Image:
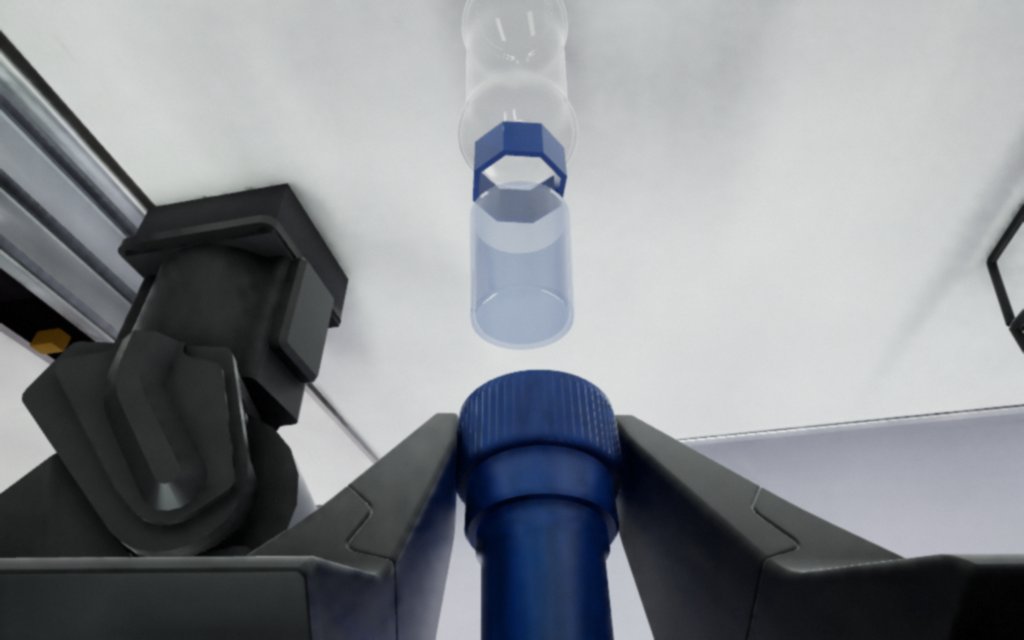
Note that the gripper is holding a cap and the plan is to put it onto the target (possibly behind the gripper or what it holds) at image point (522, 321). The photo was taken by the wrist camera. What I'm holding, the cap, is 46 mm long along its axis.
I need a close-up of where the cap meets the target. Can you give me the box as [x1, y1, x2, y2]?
[200, 90, 750, 640]
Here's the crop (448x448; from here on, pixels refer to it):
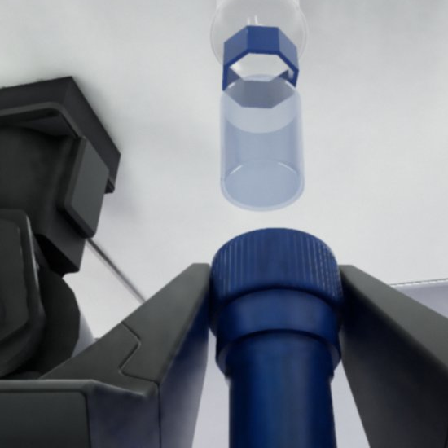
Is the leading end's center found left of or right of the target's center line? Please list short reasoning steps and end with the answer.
Leading end at (273, 270), target at (262, 188)
Gap along the axis ≈ 19.7 mm
Pushed straight on, it lands at (271, 198)
Its miss has a component of 8.0 px right
Scale that way ≈ 4.13 px/mm
Offset = 8.0 / 4.13 = 1.9 mm
Answer: Right
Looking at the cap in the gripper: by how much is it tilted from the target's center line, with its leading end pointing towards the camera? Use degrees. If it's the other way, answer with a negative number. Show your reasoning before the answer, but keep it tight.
If it were straight, the cap would be seen about 62° from end-on
It's seen about 51° from end-on
Its back end leans 62 - 51 = 11° closer to the camera, so its leading end points farther from the camera
Answer: -11
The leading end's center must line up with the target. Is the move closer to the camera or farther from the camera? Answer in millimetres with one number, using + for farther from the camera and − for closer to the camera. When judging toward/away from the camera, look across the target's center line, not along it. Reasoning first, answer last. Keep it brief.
Leading end at (273, 270), target at (262, 188)
Gap along the axis ≈ 19.7 mm
Pushed straight on, it lands at (271, 198)
Its miss has a component of 9.9 px farther from the camera
Scale that way ≈ 2.47 px/mm
Offset = 9.9 / 2.47 = 4.0 mm
Answer: -4.0
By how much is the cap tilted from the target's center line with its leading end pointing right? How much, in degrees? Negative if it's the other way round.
0
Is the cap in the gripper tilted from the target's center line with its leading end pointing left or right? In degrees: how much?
0°
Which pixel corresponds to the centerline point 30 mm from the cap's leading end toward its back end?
(280, 404)
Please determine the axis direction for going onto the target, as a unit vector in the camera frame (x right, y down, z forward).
[-0.01, -0.79, 0.61]
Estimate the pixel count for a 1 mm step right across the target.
4.2
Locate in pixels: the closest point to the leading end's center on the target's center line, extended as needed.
(264, 261)
